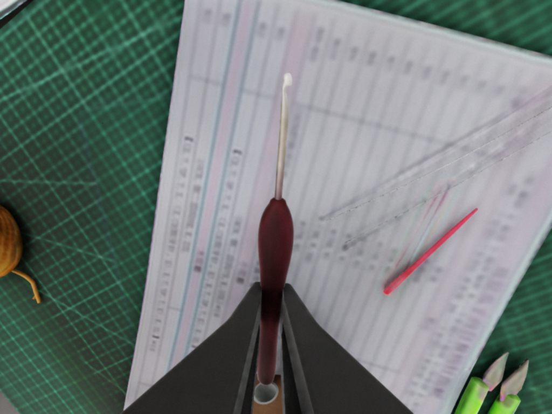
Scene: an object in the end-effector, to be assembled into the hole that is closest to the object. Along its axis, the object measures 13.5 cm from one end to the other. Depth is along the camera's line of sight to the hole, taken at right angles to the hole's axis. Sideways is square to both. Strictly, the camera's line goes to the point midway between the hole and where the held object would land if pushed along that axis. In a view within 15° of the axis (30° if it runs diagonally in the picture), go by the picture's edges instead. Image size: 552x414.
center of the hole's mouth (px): [265, 392]
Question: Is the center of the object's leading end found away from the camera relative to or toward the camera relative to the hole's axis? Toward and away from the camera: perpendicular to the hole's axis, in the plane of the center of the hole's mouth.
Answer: away
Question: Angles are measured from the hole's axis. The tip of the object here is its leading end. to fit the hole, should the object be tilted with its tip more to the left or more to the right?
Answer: right
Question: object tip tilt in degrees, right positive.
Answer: -16.1
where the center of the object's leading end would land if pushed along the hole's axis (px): [266, 381]
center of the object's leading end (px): [265, 380]
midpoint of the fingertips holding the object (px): [271, 294]
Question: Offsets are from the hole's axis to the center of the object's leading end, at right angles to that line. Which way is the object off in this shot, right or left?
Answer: It's off to the right.
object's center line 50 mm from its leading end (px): [270, 309]
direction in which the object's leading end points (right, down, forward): [-0.06, 0.86, 0.50]
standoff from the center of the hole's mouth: 0.9 mm
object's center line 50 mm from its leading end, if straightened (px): [229, 310]
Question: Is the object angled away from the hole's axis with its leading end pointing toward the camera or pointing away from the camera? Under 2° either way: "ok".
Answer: away
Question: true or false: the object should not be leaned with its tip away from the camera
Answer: true
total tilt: 19.3°
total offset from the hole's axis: 4.7 mm
